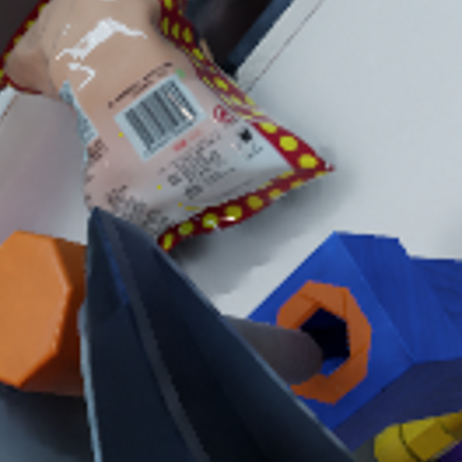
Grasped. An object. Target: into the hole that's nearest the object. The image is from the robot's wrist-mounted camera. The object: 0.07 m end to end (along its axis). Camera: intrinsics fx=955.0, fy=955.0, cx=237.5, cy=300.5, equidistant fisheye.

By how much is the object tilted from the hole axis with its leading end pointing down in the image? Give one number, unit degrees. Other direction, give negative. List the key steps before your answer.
Leading end at [309, 360]
50 mm back along its center line: [119, 326]
If it were straight, that would be at [100, 376]
The difference has a component of 48.9 px up in the image
At about 6.89 px/mm, that's 48.9 / 6.89 = 7.1 mm
Its back end leans asin(7.1 / 50) = 8° that way, so its leading end points down in the image
Final answer: 8
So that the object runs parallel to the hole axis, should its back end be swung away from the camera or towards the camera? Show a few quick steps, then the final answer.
If it were straight, the object would be seen about 38° from end-on
It's seen about 34° from end-on
Its back end leans 38 - 34 = 4° towards the camera, so its leading end points away from the camera
Final answer: away
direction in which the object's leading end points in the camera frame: [0.61, 0.15, 0.78]
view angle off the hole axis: 37°
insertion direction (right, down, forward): [0.67, 0.00, 0.74]
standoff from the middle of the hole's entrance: 3.8 mm
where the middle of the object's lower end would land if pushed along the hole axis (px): [322, 359]
